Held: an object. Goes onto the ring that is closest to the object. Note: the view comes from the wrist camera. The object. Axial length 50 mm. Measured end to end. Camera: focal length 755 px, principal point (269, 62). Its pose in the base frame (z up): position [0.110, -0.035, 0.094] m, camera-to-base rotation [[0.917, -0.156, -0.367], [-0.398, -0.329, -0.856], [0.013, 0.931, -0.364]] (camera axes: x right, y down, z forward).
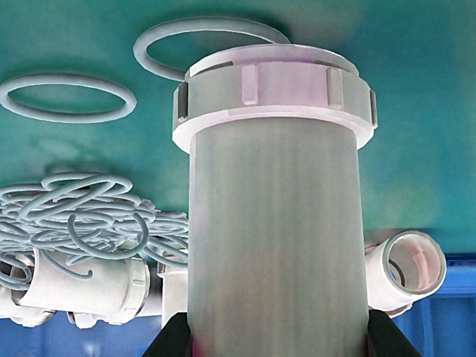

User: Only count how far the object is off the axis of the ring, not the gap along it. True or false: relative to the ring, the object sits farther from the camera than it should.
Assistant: True
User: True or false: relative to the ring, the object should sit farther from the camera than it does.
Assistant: False
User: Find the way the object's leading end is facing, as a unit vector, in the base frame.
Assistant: [-0.01, 0.00, -1.00]
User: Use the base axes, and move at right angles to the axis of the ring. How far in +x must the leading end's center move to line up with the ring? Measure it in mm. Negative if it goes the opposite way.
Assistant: -7.2
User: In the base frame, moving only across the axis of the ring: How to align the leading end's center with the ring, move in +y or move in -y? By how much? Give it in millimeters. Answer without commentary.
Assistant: +y, 5.6 mm
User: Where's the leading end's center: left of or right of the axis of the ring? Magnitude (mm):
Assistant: Right, 8.9 mm
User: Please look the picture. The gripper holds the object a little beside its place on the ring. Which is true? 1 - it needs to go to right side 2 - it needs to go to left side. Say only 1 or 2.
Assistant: 2
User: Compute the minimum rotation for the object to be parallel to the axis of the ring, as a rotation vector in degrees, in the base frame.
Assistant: [0, -1, 0]
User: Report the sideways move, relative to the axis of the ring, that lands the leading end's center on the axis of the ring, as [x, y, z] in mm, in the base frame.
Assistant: [-7.2, 5.6, 0.0]
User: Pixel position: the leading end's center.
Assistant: (271, 75)
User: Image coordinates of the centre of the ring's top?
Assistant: (213, 58)
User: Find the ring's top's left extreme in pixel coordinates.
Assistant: (132, 58)
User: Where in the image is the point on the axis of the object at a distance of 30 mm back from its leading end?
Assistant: (276, 277)
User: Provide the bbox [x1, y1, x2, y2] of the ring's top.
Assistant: [133, 25, 293, 85]
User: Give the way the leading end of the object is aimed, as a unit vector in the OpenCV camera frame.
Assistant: [-0.02, -0.93, 0.37]
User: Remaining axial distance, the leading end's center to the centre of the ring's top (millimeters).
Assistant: 2.1 mm
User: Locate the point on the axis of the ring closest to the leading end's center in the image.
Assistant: (213, 71)
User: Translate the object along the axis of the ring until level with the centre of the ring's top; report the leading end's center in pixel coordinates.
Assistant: (271, 63)
